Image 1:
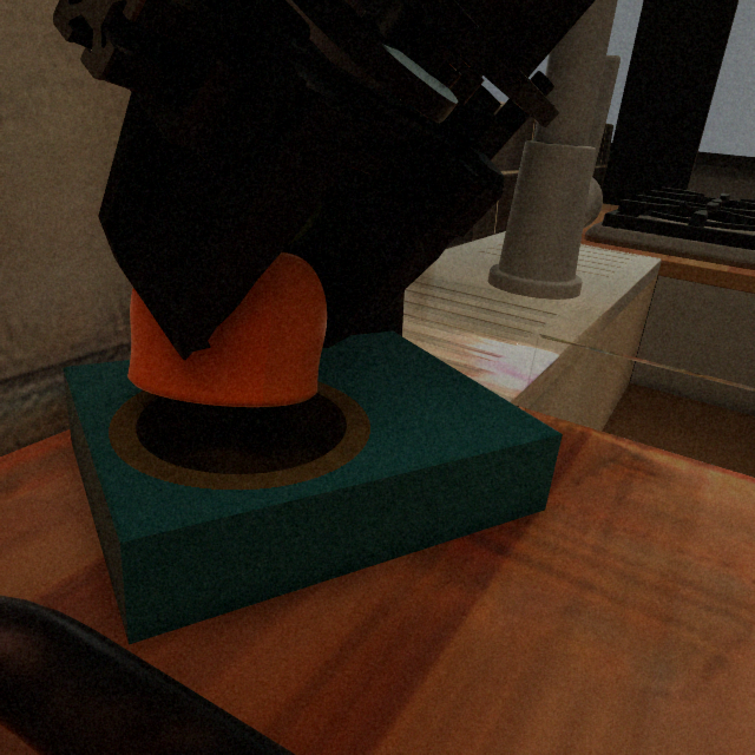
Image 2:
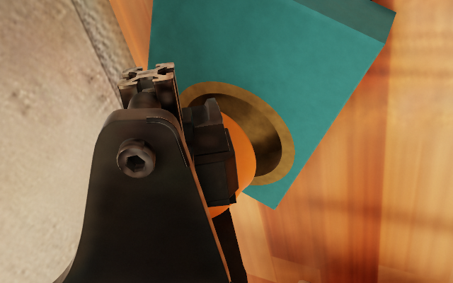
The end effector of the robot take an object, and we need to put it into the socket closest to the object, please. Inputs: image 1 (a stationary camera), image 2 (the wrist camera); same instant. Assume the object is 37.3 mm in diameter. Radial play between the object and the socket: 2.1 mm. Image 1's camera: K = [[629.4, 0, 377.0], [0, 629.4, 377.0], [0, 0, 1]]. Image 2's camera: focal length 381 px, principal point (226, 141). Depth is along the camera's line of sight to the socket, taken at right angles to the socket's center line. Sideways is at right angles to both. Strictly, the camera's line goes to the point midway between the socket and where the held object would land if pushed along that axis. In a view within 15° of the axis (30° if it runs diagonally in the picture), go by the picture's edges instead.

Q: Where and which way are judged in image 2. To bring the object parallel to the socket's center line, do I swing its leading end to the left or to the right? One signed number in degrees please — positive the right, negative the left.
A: -11

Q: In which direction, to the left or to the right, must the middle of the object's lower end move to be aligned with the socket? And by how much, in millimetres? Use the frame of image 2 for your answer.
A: right, 2.5 mm

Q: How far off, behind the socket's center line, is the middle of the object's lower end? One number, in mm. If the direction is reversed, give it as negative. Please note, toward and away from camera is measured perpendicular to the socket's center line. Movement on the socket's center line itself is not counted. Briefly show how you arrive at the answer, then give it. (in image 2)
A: Image 2: leading end at (214, 150), socket at (231, 138)
Image 1: leading end at (225, 384), socket at (244, 419)
Let g be the gap along the axis, d the offset away from image 2's camera, and s the offset to the right in image 2
s ≈ -2.5 mm
In image 2 it looks 7.4 mm out along the axis: 0.76 g + 0.65 d + 0.01 s = 7.4
In image 1 it looks -3.7 mm across the axis (right is positive): -0.98 d + 0.17 s = -3.7
Solving: g = 6.9 mm, d = 3.3 mm
Answer: 3.3

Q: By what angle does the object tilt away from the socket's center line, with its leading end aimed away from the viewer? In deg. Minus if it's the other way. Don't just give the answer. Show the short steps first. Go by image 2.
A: Leading end at (214, 150)
10 mm back along its center line: (199, 163)
If it were straight, that would be at (202, 168)
The difference has a component of 1.8 px toward the viewer
At about 1.56 px/mm, that's 1.8 / 1.56 = 1.2 mm
Its rear end leans asin(1.2 / 10) = 7° that way, so its leading end points away from the viewer
Answer: 7
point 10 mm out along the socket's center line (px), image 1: (244, 374)
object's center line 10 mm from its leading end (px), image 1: (230, 335)
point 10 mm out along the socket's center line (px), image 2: (219, 155)
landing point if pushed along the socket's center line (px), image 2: (222, 139)
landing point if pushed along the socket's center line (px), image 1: (225, 415)

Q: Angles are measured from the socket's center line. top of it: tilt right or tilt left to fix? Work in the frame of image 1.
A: left

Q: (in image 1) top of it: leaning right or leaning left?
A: right
